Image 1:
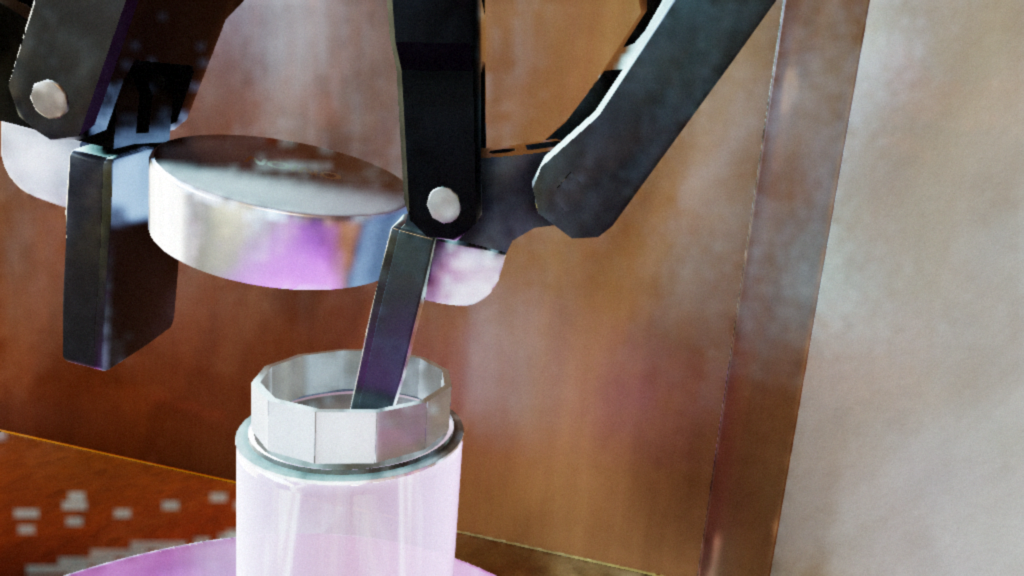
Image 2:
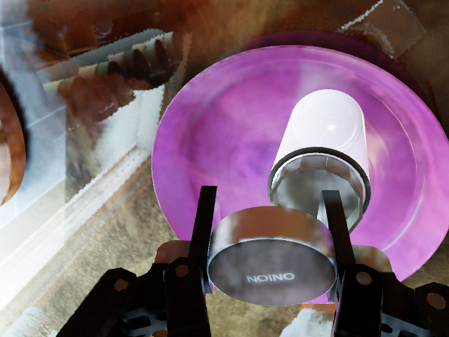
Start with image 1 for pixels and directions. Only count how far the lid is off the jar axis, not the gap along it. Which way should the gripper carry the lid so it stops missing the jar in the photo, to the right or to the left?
It should carry it to the right.

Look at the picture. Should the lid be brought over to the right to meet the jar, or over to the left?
right

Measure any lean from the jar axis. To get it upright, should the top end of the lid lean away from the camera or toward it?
away

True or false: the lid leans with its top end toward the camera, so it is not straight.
True

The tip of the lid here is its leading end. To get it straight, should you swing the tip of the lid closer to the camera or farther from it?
closer

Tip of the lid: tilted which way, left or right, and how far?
5.8° to the left
